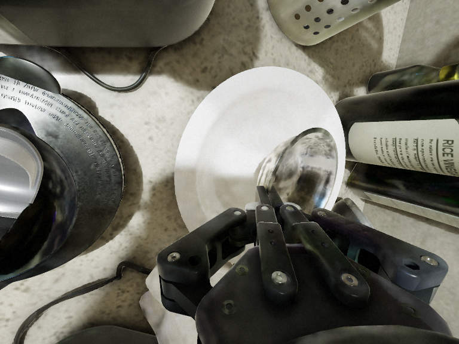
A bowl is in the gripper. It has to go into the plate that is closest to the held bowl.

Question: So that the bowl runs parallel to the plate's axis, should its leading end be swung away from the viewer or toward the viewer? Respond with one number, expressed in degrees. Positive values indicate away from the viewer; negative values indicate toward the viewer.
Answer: 14
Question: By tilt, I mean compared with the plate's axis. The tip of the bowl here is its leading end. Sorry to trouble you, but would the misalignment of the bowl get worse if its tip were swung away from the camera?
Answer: No
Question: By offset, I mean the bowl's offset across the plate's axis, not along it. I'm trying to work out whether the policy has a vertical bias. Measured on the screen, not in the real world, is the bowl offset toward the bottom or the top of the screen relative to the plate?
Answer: Bottom
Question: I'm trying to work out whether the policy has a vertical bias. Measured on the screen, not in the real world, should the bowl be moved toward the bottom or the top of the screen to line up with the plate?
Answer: Top
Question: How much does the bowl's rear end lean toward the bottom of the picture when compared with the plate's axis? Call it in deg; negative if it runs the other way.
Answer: 1
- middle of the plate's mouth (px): [276, 174]
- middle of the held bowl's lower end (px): [281, 178]
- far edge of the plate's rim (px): [330, 193]
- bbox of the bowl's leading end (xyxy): [256, 145, 302, 209]
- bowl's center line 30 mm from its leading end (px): [305, 187]
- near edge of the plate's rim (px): [195, 147]
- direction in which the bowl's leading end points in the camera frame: [-0.58, -0.26, 0.77]
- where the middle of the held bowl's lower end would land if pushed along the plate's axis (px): [274, 175]
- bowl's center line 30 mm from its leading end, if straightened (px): [301, 185]
